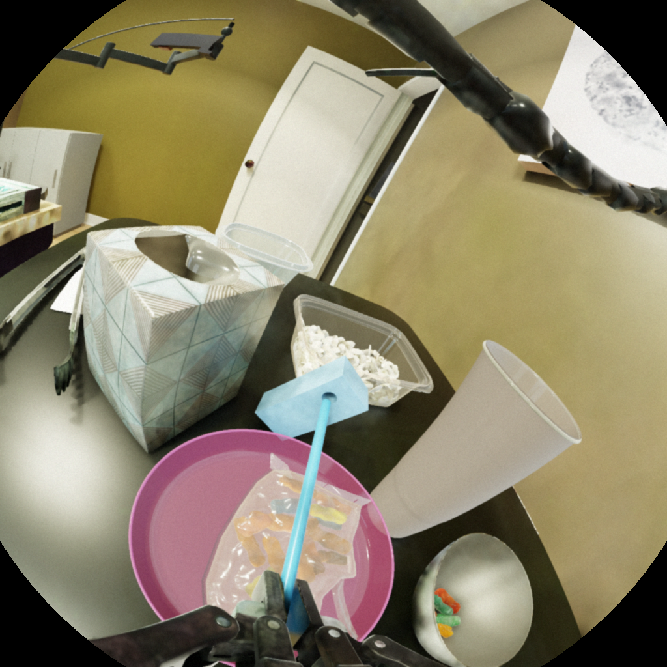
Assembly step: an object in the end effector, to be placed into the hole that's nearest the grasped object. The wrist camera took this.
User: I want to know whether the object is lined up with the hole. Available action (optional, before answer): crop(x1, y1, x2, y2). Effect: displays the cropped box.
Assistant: crop(280, 360, 380, 460)
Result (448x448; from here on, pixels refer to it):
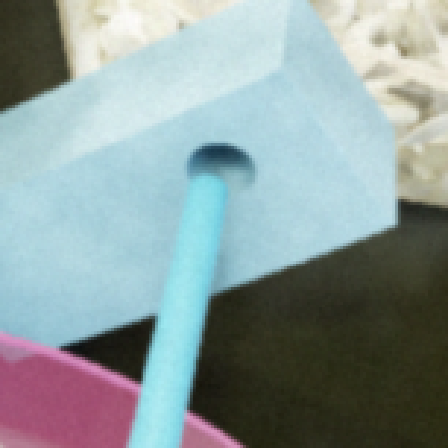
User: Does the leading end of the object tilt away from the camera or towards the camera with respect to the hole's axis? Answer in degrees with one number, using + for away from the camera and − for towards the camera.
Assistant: -3
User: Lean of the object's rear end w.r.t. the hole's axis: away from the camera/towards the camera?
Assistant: Away
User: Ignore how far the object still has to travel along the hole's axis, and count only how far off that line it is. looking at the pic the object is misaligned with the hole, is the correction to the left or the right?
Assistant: to the right
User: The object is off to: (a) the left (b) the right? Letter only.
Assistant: a
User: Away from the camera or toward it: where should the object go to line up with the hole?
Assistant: Toward it
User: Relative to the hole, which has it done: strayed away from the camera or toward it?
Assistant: away
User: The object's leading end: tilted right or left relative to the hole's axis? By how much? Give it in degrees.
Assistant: Right, 1°
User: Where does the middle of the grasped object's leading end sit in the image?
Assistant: [209, 186]
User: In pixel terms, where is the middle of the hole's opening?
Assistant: [221, 171]
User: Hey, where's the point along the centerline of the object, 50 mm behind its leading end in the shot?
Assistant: [160, 415]
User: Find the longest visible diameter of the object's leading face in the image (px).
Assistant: 41 px
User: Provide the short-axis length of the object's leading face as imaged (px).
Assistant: 29 px
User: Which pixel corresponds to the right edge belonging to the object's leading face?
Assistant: [229, 190]
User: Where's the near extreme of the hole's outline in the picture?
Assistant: [226, 144]
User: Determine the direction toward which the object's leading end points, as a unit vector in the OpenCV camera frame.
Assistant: [0.12, -0.48, 0.87]
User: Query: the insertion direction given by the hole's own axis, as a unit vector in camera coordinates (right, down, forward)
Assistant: [0.10, -0.44, 0.89]
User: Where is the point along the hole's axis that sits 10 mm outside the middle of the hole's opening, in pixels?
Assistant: [215, 208]
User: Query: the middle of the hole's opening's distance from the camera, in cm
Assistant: 21.4 cm
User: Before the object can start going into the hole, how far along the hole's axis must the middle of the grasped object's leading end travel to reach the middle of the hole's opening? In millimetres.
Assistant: 2 mm
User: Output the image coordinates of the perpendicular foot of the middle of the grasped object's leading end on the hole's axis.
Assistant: [220, 177]
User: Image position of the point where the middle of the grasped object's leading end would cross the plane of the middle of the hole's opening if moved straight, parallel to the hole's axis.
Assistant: [210, 180]
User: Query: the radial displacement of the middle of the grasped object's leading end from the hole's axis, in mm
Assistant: 3 mm
